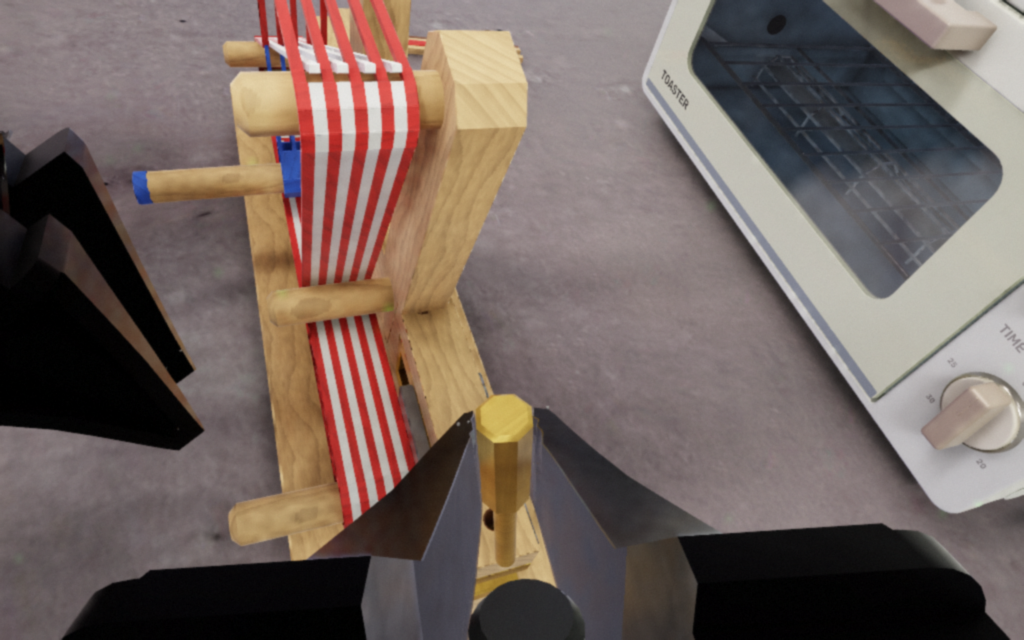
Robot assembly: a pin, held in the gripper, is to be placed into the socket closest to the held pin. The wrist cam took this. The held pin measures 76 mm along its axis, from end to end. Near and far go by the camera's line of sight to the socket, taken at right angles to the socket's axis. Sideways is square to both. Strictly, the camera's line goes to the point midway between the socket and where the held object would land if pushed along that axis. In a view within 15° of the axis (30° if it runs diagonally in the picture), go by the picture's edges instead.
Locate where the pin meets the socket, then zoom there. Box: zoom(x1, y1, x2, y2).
zoom(400, 440, 600, 640)
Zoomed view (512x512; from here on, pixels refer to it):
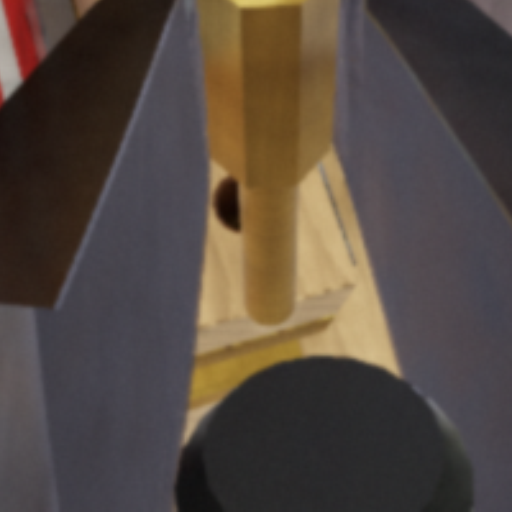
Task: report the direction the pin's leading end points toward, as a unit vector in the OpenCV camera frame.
[0.00, 0.67, 0.75]
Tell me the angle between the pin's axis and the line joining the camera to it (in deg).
21
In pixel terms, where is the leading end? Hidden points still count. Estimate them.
[269, 304]
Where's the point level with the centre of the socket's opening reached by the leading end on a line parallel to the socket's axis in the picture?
[256, 327]
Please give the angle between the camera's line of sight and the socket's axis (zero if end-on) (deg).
23
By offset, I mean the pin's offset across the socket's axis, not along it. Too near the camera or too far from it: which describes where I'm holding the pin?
Too near the camera.
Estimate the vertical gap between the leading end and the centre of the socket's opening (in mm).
8
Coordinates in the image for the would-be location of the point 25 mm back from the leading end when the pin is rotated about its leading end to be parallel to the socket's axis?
[315, 225]
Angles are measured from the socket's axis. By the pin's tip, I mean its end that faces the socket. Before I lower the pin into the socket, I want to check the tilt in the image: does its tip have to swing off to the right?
No
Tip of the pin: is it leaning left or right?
Right.
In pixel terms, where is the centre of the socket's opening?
[243, 202]
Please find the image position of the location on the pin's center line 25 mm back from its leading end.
[269, 210]
